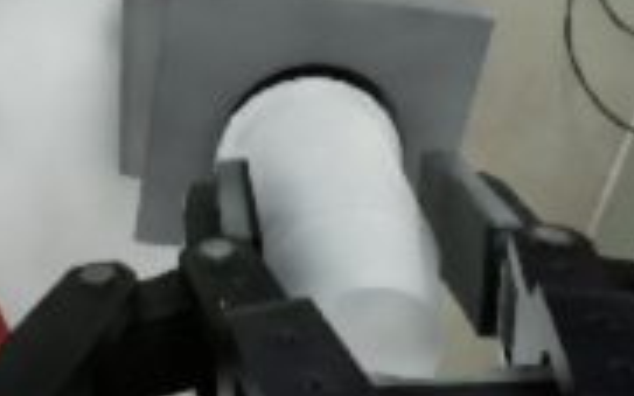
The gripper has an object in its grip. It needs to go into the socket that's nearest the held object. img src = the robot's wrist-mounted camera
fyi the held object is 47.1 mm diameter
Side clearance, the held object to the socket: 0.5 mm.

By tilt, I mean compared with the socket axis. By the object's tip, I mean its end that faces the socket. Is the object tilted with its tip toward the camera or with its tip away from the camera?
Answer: It's tilted 3° with its tip toward the camera.
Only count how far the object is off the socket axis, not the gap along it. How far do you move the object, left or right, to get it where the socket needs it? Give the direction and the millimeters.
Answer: 2.0 mm right
